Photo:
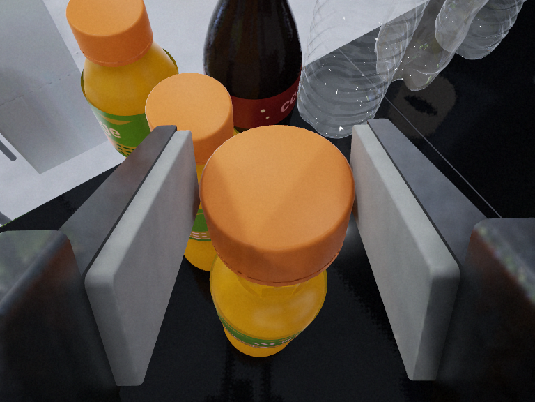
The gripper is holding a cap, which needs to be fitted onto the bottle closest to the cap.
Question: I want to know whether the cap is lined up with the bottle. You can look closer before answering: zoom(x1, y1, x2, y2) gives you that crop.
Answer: zoom(200, 120, 450, 370)
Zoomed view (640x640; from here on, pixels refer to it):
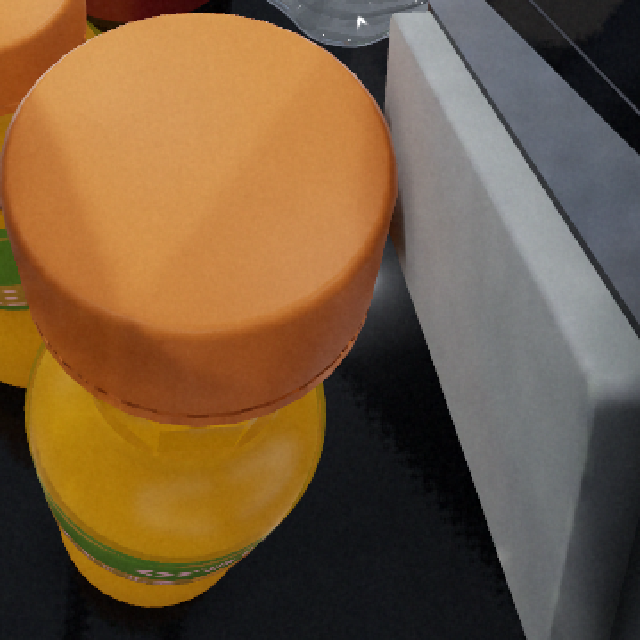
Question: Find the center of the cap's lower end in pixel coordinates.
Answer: (198, 262)
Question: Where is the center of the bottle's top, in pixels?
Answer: (193, 329)
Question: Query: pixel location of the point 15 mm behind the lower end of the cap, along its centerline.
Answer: (196, 172)
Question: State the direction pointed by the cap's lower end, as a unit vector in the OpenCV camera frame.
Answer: [0.03, 0.53, 0.85]
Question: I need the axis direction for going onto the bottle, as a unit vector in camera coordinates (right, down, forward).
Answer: [-0.05, 0.41, 0.91]
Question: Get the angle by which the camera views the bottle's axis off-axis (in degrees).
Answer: 18°
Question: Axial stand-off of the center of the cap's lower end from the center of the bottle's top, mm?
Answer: 35.2 mm
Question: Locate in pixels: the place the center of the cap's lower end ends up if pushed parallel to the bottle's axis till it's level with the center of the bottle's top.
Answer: (177, 366)
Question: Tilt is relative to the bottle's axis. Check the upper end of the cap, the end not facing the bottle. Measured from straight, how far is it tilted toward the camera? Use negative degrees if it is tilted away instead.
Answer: -7°
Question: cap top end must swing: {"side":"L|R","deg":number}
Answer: {"side":"R","deg":6}
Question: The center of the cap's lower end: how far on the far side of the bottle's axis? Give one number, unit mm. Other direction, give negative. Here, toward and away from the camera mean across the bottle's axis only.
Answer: -5.1
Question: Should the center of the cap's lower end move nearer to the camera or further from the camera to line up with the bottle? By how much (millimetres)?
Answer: Further, 5.1 mm
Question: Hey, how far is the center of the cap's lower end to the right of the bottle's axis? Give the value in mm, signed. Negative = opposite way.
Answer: -1.0
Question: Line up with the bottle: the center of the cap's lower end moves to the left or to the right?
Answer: Right
